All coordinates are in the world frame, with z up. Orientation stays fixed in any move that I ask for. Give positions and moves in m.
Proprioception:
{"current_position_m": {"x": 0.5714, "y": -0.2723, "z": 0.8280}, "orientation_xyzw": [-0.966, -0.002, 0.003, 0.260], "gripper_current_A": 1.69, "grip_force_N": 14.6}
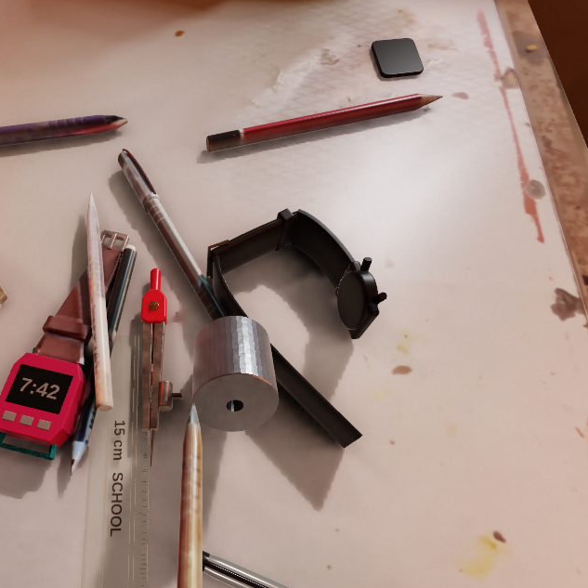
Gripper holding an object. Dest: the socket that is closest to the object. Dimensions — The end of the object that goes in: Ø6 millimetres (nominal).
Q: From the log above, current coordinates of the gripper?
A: {"x": 0.5714, "y": -0.2723, "z": 0.8280}
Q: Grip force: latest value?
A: 14.6 N
